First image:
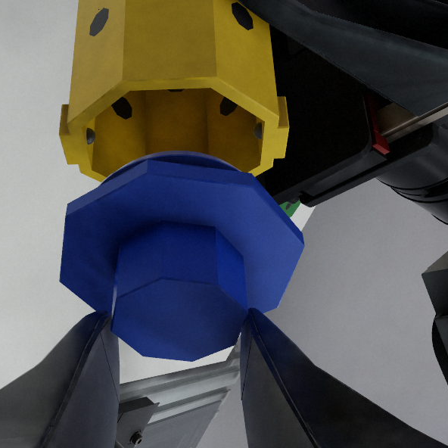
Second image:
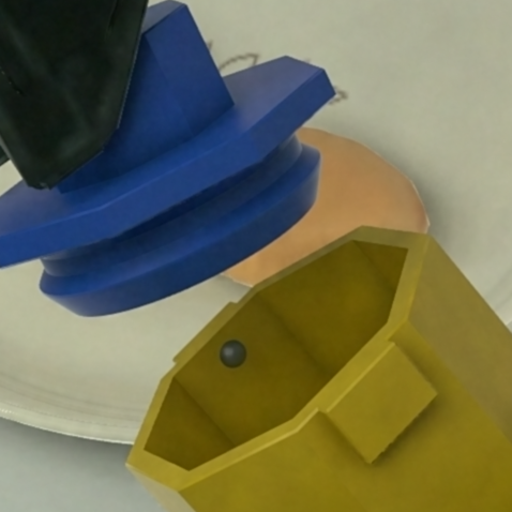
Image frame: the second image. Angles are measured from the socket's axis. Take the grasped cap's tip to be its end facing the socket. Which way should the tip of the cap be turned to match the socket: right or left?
Right
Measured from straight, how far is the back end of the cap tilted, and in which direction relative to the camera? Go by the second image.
3°, away from the camera
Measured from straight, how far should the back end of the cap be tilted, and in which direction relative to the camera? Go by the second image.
3°, toward the camera
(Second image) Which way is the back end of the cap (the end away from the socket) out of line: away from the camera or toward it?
Away from the camera
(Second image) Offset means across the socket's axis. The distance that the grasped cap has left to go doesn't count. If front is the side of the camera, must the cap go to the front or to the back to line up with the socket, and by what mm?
To the back, 0.7 mm.
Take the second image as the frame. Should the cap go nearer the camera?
No
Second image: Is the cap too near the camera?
Yes
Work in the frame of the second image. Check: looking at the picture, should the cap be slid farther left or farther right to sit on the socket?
Farther left
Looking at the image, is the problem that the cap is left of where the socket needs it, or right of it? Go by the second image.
It's right of it.
